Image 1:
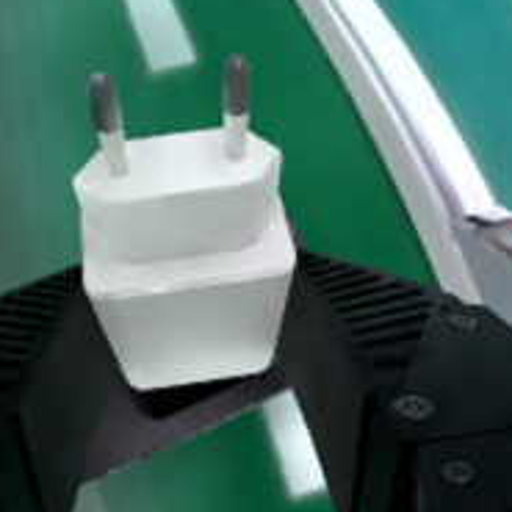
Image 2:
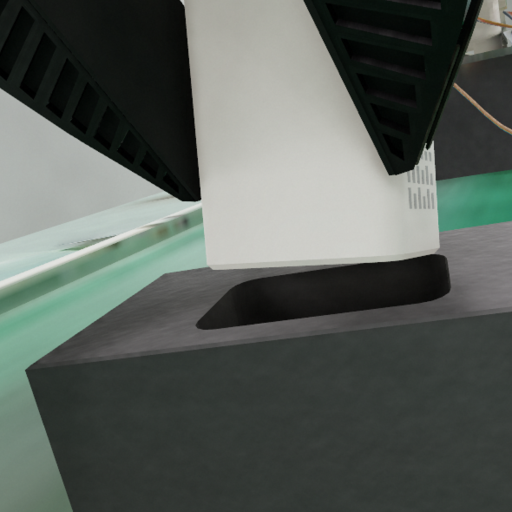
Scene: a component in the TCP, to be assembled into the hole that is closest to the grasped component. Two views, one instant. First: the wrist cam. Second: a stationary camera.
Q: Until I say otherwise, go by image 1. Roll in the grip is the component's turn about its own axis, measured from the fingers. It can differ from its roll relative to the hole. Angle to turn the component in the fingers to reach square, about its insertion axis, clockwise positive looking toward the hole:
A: +6°
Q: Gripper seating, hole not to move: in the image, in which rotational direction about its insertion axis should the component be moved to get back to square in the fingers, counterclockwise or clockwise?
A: Clockwise
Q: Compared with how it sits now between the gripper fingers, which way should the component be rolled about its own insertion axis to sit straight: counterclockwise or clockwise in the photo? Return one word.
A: clockwise
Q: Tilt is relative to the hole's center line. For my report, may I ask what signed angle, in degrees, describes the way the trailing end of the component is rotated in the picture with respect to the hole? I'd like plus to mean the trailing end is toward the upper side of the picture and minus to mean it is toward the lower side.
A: +12°
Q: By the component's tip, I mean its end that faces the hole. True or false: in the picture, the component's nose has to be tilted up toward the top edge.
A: True
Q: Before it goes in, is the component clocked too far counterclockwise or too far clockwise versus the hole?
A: clockwise
